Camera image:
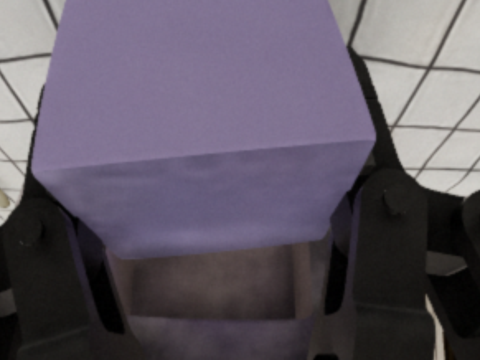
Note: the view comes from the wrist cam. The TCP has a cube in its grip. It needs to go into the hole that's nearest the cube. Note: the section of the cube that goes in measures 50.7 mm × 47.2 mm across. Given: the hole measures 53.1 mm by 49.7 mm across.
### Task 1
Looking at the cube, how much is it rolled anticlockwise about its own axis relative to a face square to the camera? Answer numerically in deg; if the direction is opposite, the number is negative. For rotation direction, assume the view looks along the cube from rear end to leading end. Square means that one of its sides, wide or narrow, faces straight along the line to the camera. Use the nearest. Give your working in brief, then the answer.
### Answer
Across its leading end, its midline runs from (120, 176) to (306, 158)
Square to the camera, that would run from (120, 178) to (306, 157)
So it's rolled about 1° clockwise
Final answer: -1

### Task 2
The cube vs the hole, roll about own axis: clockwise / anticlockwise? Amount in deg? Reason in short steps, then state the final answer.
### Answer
Across its leading end, its midline runs from (120, 176) to (306, 158)
Matched to the hole, that would run from (121, 166) to (308, 168)
So it's rolled about 7° anticlockwise
Final answer: anticlockwise, 7 deg

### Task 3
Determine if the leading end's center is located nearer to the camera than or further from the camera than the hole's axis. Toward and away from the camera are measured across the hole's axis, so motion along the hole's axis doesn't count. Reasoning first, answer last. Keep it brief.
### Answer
Leading end at (213, 167), hole at (206, 223)
Gap along the axis ≈ 4.1 mm
Pushed straight in, it lands at (214, 174)
Its miss has a component of 47.3 px further from the camera
Scale that way ≈ 3.45 px/mm
Offset = 47.3 / 3.45 = 13.7 mm
Final answer: further

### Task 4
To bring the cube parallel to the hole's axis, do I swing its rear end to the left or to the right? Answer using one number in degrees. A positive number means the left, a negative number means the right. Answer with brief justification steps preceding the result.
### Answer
Leading end at (213, 167)
50 mm back along its center line: (199, 25)
If it were straight, that would be at (198, 25)
The difference has a component of 0.3 px to the right
At about 6.19 px/mm, that's 0.3 / 6.19 = 0.0 mm
Its rear end leans asin(0.0 / 50) = 0° that way
Final answer: 0
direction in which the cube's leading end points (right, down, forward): [-0.03, 0.46, 0.89]
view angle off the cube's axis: 28 deg
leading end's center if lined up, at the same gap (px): (205, 218)
